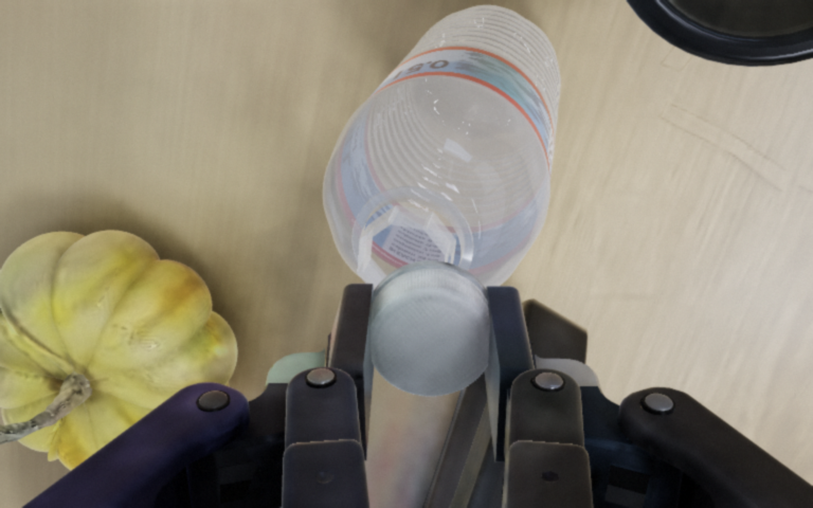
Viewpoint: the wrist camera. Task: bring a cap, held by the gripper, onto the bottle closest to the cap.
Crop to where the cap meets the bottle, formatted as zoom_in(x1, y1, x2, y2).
zoom_in(320, 120, 590, 390)
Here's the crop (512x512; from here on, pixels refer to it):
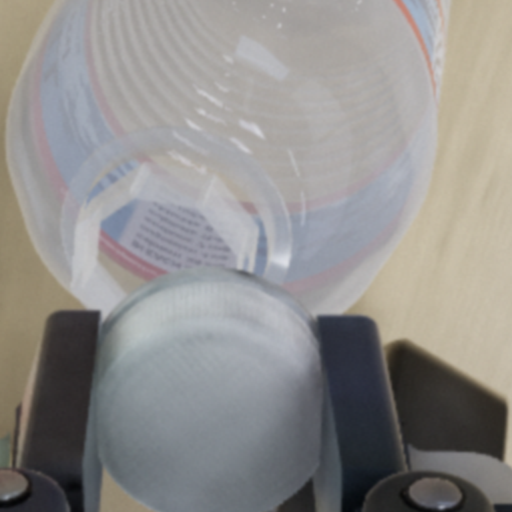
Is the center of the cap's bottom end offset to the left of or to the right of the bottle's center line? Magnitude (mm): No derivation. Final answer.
10.3 mm right
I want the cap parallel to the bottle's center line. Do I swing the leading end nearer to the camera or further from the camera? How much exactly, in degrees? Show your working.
Leading end at [209, 373]
10 mm back along its center line: [210, 416]
If it were straight, that would be at [195, 415]
The difference has a component of 4.7 px nearer to the camera
At about 7.37 px/mm, that's 4.7 / 7.37 = 0.6 mm
Its rear end leans asin(0.6 / 10) = 3° that way, so its leading end points further from the camera
=> 3° nearer
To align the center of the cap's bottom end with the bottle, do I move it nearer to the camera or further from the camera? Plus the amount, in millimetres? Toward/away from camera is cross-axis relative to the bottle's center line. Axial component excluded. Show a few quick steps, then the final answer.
Leading end at [209, 373], bottle at [158, 273]
Gap along the axis ≈ 10.2 mm
Pushed straight on, it lands at [222, 334]
Its miss has a component of 33.7 px further from the camera
Scale that way ≈ 6.97 px/mm
Offset = 33.7 / 6.97 = 4.8 mm
=> 4.8 mm nearer
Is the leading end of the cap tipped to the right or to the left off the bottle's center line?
left
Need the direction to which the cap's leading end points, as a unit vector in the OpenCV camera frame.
[0.01, -0.42, 0.91]
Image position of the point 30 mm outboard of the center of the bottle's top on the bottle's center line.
[105, 392]
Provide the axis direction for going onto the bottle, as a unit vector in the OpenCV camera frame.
[0.19, -0.42, 0.89]
